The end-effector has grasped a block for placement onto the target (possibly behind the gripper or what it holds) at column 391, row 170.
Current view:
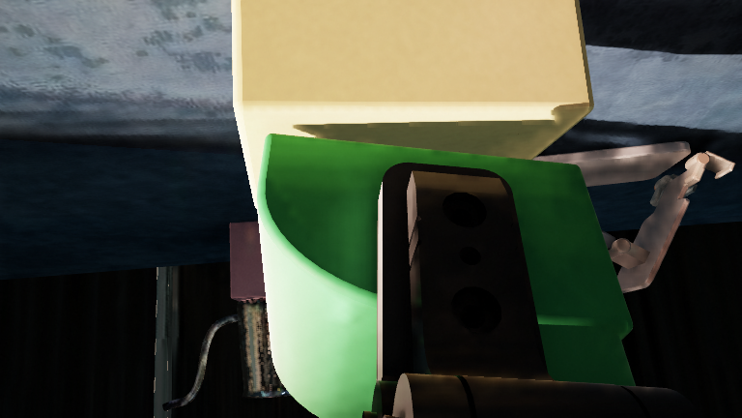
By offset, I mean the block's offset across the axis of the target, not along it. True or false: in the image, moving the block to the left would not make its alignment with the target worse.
True

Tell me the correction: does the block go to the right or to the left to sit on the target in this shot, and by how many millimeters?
To the left, 1.6 millimeters

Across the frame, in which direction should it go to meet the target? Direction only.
left

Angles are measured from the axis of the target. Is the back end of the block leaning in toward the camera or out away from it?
toward

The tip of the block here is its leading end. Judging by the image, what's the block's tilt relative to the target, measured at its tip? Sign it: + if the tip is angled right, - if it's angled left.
1.5°

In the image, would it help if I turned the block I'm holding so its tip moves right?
No

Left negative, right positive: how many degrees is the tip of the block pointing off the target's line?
1.5°
